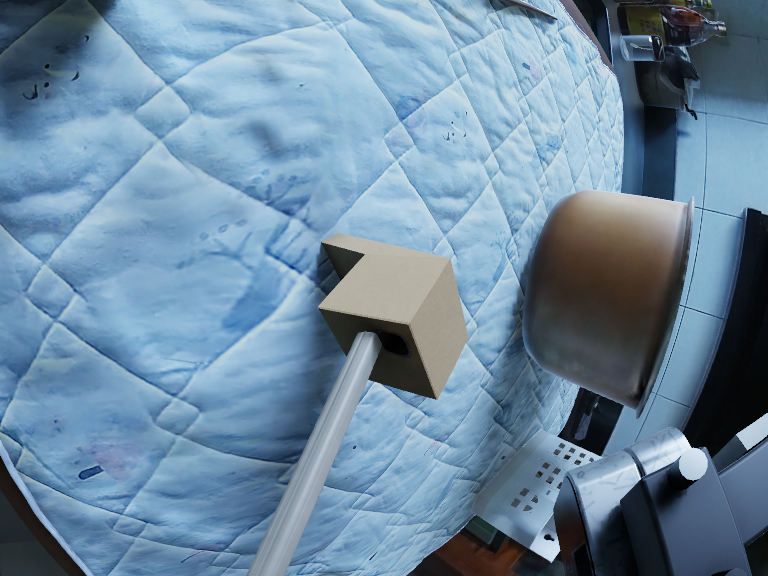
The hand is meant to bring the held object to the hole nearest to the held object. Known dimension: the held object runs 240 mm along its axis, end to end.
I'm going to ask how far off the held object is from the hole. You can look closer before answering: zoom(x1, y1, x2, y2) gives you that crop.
zoom(320, 270, 460, 410)
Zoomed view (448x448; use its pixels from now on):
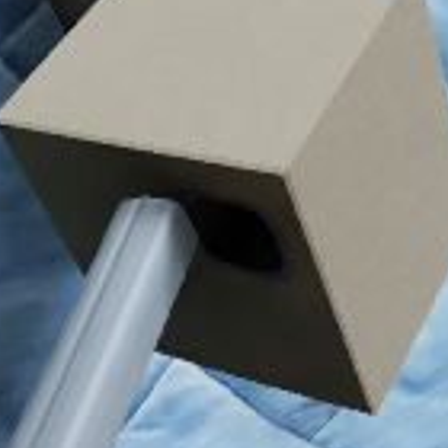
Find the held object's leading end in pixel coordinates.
(161, 217)
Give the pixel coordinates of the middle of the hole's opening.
(233, 236)
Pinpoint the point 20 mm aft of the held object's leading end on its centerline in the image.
(85, 391)
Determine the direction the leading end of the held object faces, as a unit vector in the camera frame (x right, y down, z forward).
[0.31, -0.68, 0.67]
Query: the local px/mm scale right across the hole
10.5
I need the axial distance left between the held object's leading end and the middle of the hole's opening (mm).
1.5 mm
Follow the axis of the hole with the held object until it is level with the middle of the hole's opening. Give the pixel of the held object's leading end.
(169, 206)
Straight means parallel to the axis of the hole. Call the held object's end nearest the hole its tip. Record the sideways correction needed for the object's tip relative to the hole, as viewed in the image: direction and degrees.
Right, 10°
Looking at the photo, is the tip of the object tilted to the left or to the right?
To the left.
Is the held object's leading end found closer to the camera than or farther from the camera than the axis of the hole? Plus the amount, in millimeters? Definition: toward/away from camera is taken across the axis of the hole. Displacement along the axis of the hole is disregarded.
Farther, 2.4 mm
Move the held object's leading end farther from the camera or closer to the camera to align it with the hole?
Closer
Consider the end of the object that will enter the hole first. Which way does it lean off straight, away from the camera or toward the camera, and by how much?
Away from the camera, 5°
